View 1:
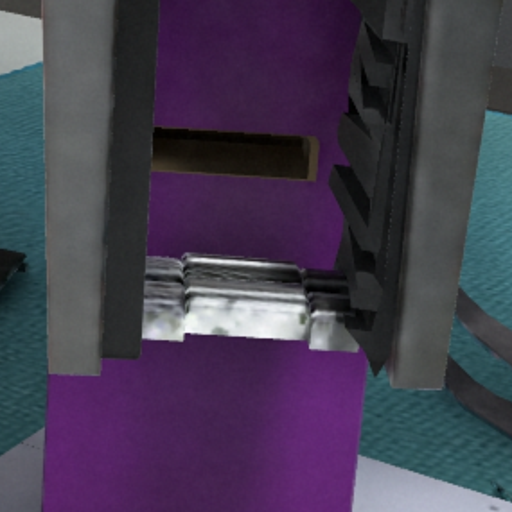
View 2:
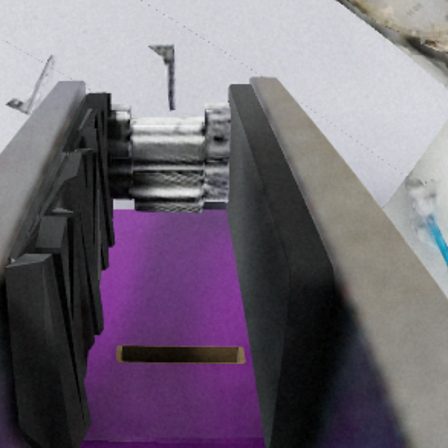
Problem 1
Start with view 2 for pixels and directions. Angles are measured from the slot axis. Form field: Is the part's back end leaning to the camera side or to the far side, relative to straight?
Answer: The back end leans 6° to the camera side.
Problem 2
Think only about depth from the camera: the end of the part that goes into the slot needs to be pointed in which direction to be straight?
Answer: Toward the camera
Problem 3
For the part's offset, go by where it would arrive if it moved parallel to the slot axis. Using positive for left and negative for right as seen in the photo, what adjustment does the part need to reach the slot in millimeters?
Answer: -2.1 mm
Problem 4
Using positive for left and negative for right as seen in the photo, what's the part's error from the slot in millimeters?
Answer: +2.1 mm
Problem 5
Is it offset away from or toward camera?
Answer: Away
